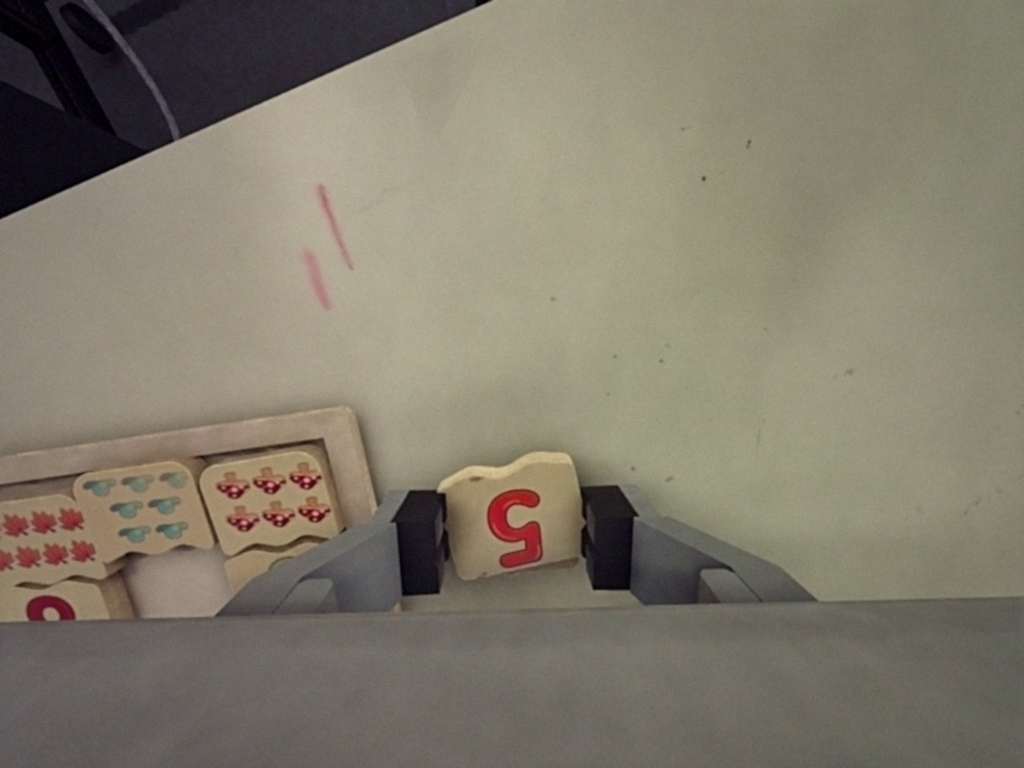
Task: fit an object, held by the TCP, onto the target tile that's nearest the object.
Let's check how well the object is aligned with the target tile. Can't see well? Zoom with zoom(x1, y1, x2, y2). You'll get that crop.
zoom(370, 390, 650, 670)
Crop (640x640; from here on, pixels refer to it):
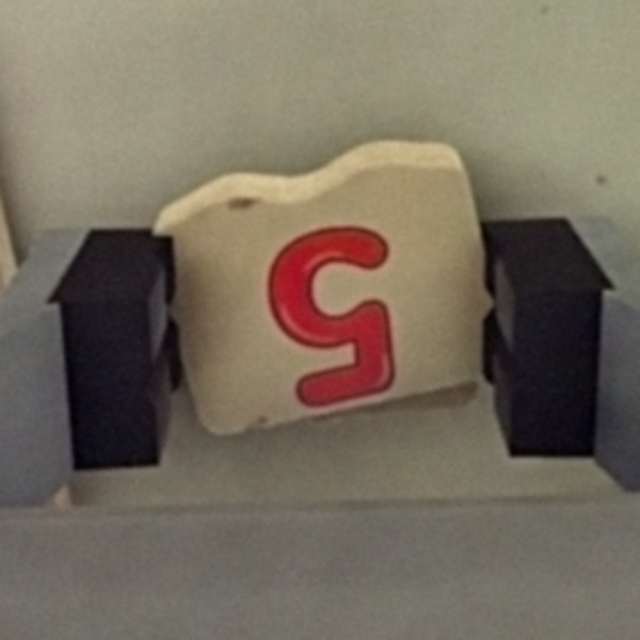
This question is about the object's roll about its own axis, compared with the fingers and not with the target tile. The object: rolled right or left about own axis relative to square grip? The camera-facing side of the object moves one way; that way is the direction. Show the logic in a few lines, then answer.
Across its leading end, its midline runs from (182, 300) to (475, 235)
Square in the fingers, that would run from (177, 271) to (478, 264)
So it's rolled about 12° left
Answer: Left
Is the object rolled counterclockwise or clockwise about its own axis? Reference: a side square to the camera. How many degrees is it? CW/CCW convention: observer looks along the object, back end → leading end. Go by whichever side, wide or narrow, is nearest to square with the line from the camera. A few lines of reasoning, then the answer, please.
Across its leading end, its midline runs from (182, 300) to (475, 235)
Square to the camera, that would run from (177, 272) to (478, 263)
So it's rolled about 12° counterclockwise
Answer: 12 degrees counterclockwise
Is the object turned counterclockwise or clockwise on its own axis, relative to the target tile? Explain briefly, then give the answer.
Across its leading end, its midline runs from (182, 300) to (475, 235)
Matched to the target tile, that would run from (178, 282) to (478, 253)
So it's rolled about 8° counterclockwise
Answer: Counterclockwise
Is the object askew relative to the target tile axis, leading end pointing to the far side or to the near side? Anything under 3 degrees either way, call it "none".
none
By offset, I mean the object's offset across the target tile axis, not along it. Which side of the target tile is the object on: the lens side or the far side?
the lens side
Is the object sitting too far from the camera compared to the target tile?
No
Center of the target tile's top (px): (330, 319)
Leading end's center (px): (327, 268)
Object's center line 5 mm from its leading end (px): (328, 292)
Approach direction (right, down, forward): [0.00, -0.17, 0.99]
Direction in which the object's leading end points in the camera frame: [-0.01, -0.18, 0.98]
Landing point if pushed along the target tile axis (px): (327, 253)
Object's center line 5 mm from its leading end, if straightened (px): (328, 292)
